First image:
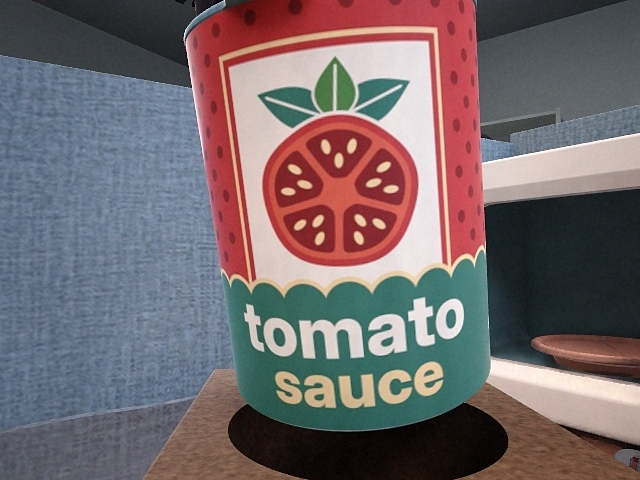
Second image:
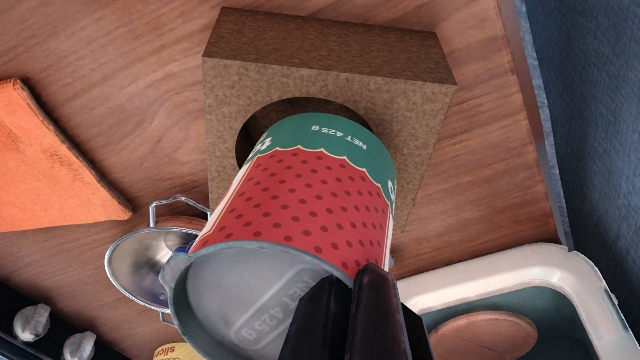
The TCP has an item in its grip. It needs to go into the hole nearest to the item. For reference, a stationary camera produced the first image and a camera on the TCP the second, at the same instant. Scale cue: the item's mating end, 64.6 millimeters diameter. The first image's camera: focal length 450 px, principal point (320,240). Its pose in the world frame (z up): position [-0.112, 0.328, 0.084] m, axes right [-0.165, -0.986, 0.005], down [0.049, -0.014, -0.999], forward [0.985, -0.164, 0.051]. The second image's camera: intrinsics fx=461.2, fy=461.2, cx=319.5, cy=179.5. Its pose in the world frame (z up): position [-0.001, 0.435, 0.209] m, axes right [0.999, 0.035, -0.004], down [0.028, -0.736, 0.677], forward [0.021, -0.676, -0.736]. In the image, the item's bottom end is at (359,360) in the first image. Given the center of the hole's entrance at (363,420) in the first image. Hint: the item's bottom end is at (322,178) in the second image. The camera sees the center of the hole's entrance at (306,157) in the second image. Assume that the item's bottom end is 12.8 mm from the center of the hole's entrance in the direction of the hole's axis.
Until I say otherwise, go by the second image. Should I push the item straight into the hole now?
No. Swing the item's rear end 11° right and 9° away from the camera, pivoting on its leading end. Shift the item 7.3 mm left and 1.1 mm towards the camera. Then push it straight in.
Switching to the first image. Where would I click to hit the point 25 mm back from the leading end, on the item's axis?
(350,268)
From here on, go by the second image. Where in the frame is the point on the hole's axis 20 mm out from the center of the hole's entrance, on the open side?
(305,187)
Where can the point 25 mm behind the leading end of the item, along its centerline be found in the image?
(311,212)
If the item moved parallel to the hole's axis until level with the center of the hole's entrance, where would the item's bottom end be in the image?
(322,159)
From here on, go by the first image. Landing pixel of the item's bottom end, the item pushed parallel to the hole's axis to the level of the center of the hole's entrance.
(359,410)
